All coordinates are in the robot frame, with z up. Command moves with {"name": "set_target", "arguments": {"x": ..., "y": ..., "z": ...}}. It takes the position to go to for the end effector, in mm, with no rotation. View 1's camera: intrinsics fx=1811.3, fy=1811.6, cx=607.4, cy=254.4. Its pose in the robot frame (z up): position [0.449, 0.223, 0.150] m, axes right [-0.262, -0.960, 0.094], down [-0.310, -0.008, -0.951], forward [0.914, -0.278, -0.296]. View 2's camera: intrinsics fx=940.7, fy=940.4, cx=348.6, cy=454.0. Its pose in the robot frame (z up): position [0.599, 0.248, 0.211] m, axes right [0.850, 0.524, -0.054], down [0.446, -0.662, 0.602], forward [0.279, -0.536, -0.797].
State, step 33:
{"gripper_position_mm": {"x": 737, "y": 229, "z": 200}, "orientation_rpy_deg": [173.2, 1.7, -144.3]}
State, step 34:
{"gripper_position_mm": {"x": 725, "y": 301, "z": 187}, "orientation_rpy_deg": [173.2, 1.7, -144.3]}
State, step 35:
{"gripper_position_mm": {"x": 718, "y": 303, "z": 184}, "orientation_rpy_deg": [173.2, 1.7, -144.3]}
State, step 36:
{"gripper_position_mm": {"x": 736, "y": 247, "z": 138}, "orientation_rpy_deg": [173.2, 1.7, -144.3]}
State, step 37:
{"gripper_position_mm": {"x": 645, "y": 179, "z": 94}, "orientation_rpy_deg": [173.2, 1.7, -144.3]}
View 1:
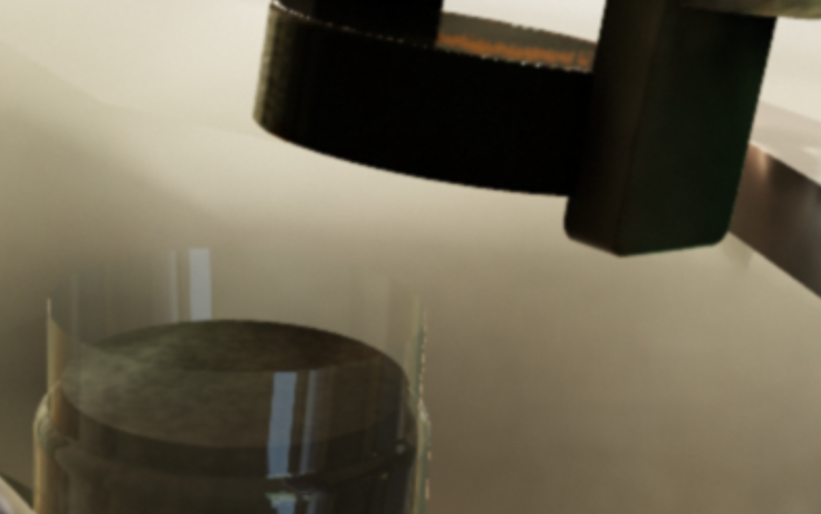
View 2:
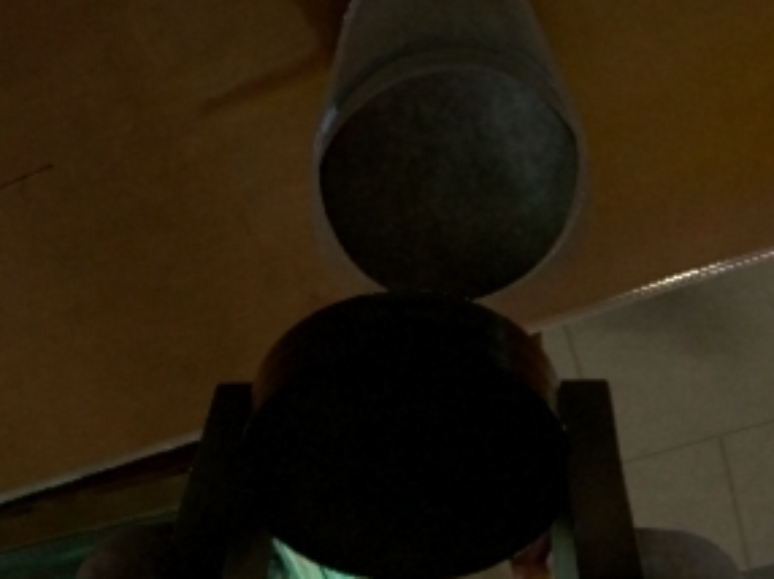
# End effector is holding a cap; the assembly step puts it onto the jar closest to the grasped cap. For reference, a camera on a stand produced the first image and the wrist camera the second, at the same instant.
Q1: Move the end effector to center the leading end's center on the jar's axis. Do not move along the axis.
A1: {"name": "set_target", "arguments": {"x": 637, "y": 202, "z": 94}}

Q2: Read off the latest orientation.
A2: [173.2, 1.7, -144.3]

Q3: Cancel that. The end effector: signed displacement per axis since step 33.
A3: {"x": -92, "y": -50, "z": -106}

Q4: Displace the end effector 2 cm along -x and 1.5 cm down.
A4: {"name": "set_target", "arguments": {"x": 625, "y": 179, "z": 79}}
